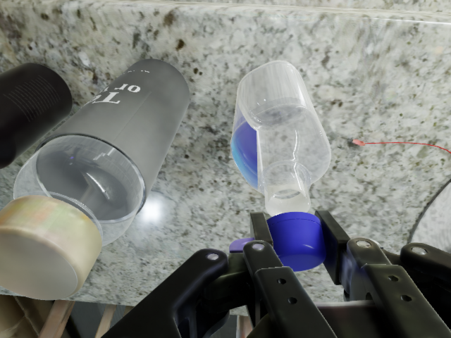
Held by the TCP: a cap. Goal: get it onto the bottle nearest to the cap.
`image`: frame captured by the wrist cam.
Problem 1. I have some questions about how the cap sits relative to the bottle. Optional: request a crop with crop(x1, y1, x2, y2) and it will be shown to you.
crop(210, 150, 340, 280)
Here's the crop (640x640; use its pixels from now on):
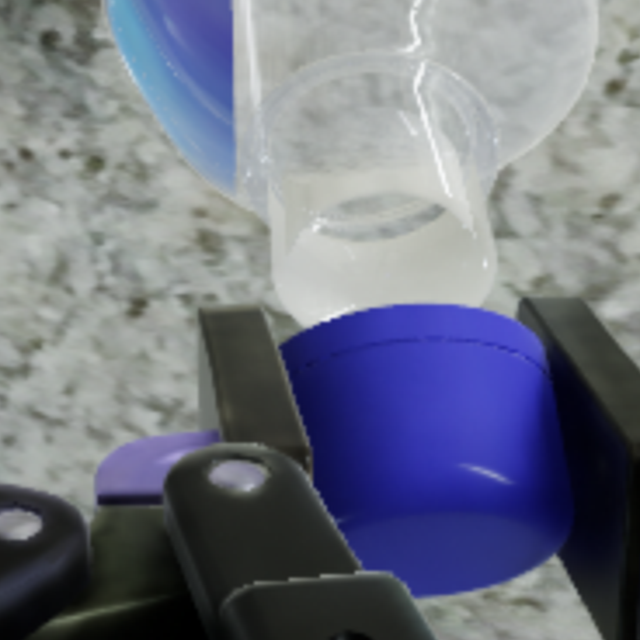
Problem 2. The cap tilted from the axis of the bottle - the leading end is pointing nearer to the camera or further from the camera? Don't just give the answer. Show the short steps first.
Leading end at x=398, y=372
10 mm back along its center line: x=413, y=461
If it were straight, that would be at x=409, y=444
The difference has a component of 21.7 px further from the camera
At about 6.9 px/mm, that's 21.7 / 6.9 = 3.1 mm
Its tail end leans asin(3.1 / 10) = 18° that way, so its leading end points nearer to the camera
Final answer: nearer
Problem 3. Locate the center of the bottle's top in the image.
x=383, y=269
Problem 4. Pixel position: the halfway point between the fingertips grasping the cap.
x=383, y=386
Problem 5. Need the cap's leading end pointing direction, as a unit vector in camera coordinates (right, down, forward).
[-0.01, -0.79, 0.62]
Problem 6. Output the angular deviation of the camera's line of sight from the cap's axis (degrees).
63
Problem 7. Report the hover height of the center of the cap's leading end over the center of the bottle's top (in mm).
16.4
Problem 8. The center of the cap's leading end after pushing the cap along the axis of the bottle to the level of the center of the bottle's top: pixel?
x=384, y=270
